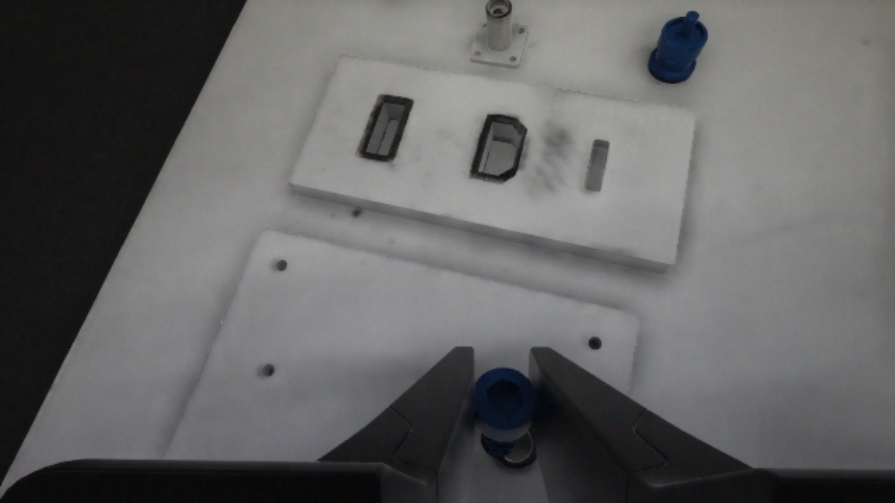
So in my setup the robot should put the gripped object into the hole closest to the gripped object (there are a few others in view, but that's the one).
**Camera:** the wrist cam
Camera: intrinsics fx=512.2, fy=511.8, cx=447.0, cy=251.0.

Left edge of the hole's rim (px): [497, 443]
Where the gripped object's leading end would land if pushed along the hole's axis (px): [498, 440]
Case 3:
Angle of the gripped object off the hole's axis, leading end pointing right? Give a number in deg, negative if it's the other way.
-4.0
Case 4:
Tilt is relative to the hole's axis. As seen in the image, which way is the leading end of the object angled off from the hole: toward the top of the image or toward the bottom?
bottom
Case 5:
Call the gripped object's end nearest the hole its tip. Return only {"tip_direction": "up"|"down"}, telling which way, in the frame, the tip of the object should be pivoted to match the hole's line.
{"tip_direction": "up"}
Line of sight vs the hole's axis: 1.0°
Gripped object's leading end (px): [497, 440]
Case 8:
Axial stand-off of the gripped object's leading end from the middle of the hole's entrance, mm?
Can't tell exactly when looking along the axis: about 0 to 12 mm. A side view would settle it.
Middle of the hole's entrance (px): [515, 443]
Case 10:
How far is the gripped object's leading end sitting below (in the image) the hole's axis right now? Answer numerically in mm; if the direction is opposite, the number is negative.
-1
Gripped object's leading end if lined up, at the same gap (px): [515, 443]
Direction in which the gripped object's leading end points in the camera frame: [0.03, 0.60, 0.80]
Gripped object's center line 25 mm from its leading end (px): [503, 402]
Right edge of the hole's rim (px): [533, 443]
